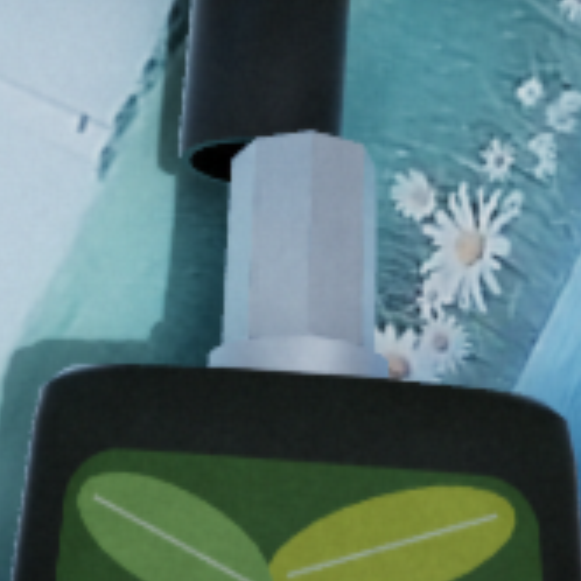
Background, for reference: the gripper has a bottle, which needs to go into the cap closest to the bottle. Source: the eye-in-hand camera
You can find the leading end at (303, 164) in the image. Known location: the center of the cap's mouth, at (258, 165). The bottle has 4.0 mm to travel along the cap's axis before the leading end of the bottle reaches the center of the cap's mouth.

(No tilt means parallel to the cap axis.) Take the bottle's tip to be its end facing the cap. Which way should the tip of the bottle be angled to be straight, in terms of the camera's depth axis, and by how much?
Toward the camera, 8°
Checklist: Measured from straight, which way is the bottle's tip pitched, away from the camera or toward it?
The tip is pitched 8° away from the camera.
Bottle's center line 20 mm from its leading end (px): (298, 327)
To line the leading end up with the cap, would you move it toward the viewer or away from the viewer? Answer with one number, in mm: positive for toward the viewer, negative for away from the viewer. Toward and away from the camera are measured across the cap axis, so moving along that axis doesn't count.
-13.6
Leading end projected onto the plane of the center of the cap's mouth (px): (305, 131)
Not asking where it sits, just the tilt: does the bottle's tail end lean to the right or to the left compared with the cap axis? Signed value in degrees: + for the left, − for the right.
-1
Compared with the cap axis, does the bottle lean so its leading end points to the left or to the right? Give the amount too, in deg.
1° left
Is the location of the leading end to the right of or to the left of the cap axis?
Right
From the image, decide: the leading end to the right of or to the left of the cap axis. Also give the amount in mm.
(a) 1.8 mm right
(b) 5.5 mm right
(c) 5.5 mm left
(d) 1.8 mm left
b
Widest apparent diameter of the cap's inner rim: 139 px
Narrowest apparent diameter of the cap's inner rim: 44 px
